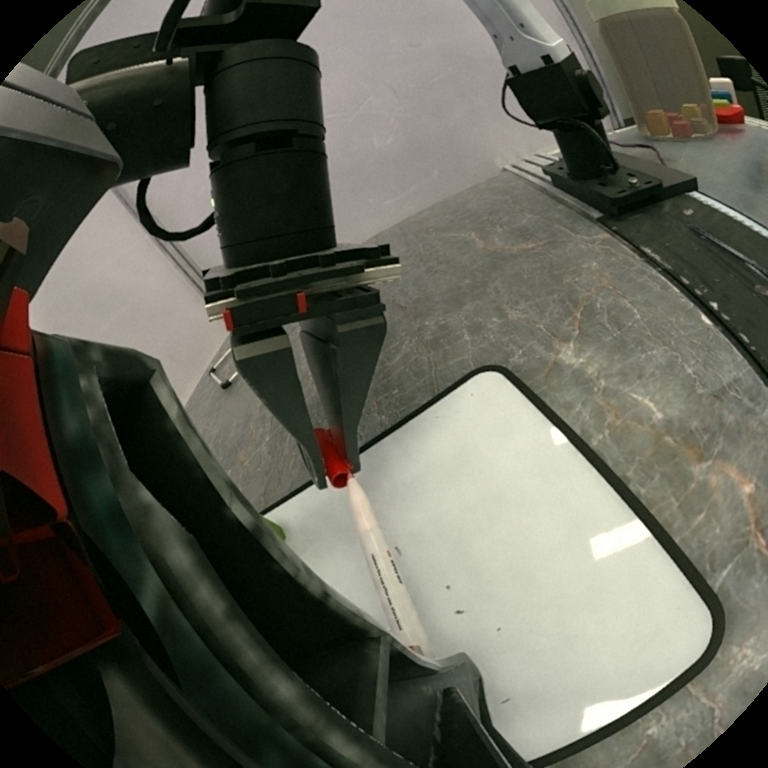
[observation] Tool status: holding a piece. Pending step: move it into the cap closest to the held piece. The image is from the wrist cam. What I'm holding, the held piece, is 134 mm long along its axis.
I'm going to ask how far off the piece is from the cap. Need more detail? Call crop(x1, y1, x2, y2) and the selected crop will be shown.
crop(300, 400, 420, 520)
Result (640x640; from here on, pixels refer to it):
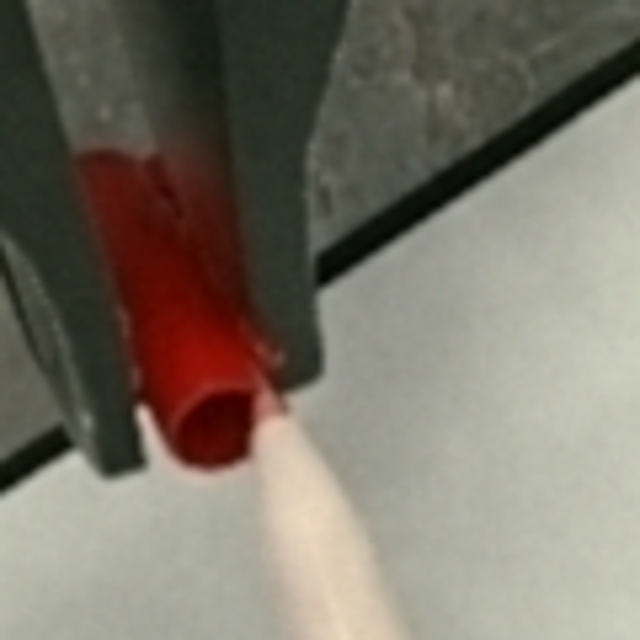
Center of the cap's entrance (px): (222, 428)
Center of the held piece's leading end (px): (265, 394)
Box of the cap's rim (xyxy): [174, 389, 269, 466]
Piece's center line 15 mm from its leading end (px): (312, 534)
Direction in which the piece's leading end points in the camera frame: [-0.31, -0.54, 0.78]
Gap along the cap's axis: 5.3 mm
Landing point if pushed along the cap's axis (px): (243, 356)
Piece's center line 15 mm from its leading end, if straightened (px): (331, 513)
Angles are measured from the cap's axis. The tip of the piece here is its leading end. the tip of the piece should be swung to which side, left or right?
left
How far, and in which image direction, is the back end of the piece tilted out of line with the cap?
8° to the left
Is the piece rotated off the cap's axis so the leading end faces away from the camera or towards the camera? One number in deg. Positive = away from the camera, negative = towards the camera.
-6
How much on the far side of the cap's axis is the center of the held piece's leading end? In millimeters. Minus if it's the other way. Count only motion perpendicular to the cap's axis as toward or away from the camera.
-6.5
